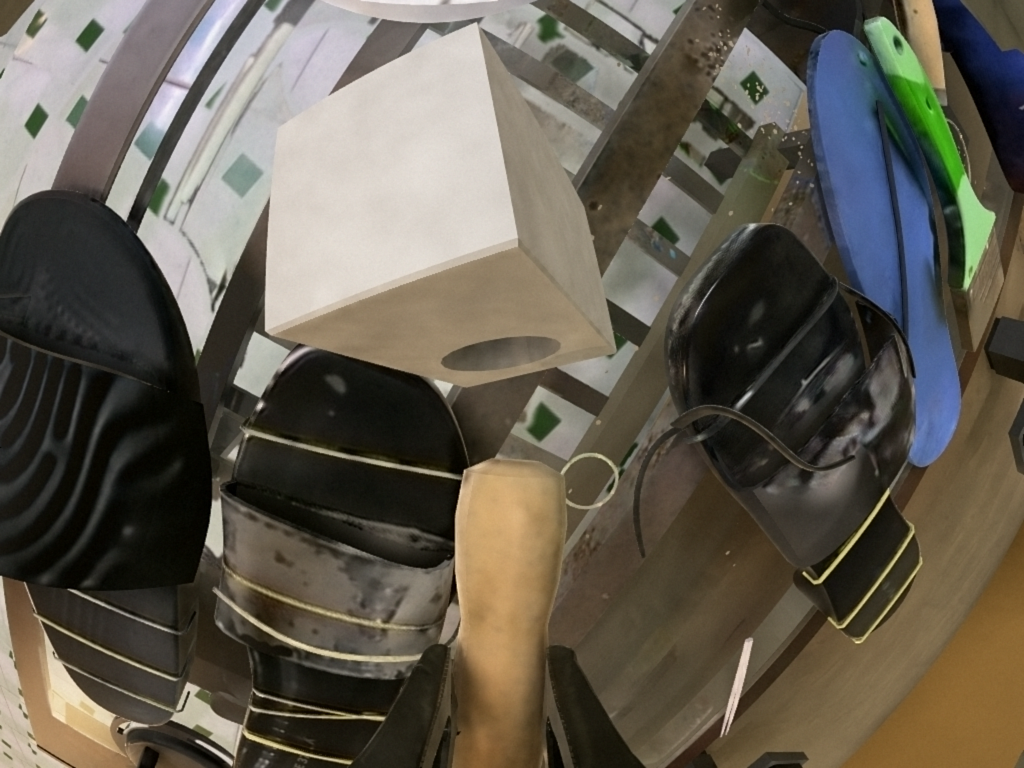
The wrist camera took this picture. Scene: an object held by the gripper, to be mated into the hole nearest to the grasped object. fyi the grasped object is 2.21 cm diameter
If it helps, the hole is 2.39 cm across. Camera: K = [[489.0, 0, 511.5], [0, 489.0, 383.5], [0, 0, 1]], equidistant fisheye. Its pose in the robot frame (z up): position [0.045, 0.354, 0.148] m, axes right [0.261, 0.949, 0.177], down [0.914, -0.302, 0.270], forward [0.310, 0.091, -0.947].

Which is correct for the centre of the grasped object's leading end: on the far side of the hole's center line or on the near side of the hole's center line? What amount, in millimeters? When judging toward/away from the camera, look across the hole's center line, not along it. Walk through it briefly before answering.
Leading end at (515, 460), hole at (501, 355)
Gap along the axis ≈ 20.6 mm
Pushed straight in, it lands at (500, 360)
Its miss has a component of 4.7 px to the far side
Scale that way ≈ 1.21 px/mm
Offset = 4.7 / 1.21 = 3.9 mm
Final answer: Far side, 3.9 mm
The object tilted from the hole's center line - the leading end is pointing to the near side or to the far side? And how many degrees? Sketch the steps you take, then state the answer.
If it were straight, the object would be seen about 88° from end-on
It's seen about 93° from end-on
Its back end leans 93 - 88 = 5° to the far side, so its leading end points to the near side
Final answer: Near side, 5°
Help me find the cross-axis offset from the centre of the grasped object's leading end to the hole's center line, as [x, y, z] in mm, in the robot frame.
[-1.8, 0.2, 3.4]
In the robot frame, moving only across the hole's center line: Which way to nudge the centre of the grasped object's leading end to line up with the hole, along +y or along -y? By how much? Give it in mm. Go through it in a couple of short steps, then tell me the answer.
Move right ≈ 0.4 mm, along [0.13, 0.98, 0.12]
Move to the far side ≈ -3.9 mm, along [0.48, 0.05, -0.88]
y: 0.4 × 0.98 + -3.9 × 0.05 = 0.2 mm
Final answer: +y, 0.2 mm
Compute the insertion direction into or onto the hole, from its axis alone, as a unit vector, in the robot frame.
[-0.87, 0.17, -0.47]
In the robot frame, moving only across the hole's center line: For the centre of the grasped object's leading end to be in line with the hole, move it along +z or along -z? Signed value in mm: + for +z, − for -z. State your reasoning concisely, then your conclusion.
Move right ≈ 0.4 mm, along [0.13, 0.98, 0.12]
Move to the far side ≈ -3.9 mm, along [0.48, 0.05, -0.88]
z: 0.4 × 0.12 + -3.9 × -0.88 = 3.5 mm
Final answer: 3.5
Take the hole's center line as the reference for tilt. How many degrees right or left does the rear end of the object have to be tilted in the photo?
12° right.
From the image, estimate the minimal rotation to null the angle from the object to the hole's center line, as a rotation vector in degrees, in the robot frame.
[-7, -5, 10]
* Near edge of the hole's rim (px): (498, 338)
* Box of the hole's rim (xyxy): [441, 336, 561, 371]
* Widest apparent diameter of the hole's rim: 122 px
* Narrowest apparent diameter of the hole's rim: 30 px
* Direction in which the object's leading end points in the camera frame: [0.06, -0.99, 0.10]
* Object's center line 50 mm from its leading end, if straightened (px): (551, 692)
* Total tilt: 13°
